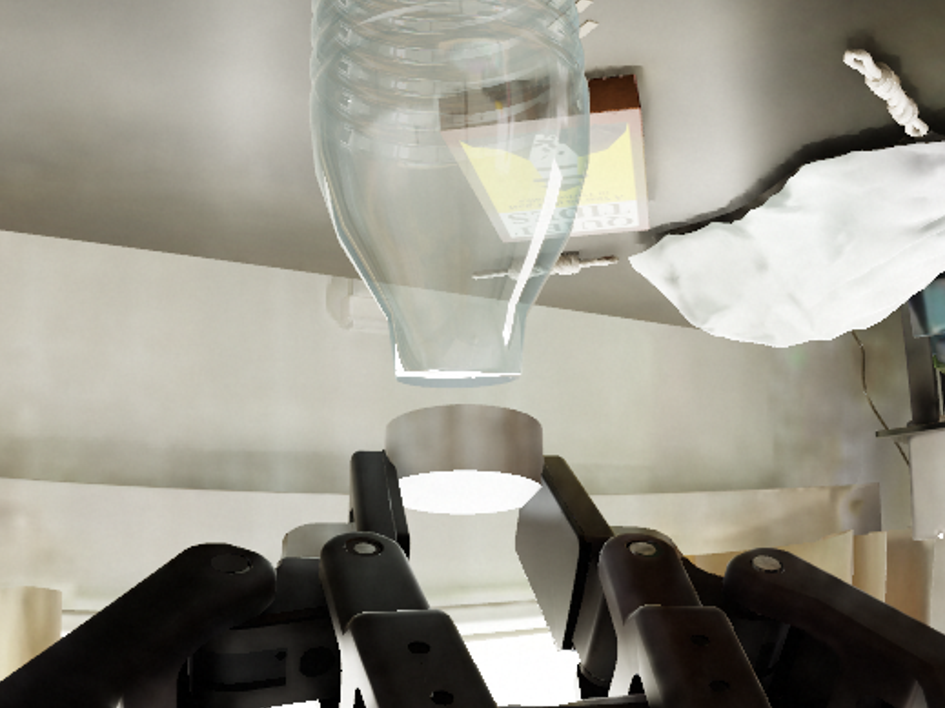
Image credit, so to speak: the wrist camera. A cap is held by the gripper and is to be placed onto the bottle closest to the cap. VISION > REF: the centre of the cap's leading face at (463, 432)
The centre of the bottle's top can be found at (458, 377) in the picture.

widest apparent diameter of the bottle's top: 128 px
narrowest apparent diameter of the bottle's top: 23 px
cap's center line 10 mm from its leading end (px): (463, 483)
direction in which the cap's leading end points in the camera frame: [0.06, -0.89, 0.46]
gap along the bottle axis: 11.6 mm
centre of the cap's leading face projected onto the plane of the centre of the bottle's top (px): (462, 371)
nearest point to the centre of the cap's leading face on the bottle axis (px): (459, 436)

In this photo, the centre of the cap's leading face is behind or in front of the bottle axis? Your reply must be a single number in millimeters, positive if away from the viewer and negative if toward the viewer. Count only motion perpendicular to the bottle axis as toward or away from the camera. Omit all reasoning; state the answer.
-6.9

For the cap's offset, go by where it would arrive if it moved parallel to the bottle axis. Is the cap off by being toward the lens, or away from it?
Toward the lens, 6.9 mm.

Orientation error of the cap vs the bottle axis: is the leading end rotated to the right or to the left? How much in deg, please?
1° right

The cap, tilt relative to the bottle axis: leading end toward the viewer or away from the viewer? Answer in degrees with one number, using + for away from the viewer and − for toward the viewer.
+13

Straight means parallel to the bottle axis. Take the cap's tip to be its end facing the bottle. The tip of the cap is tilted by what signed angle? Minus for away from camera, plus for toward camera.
-13°
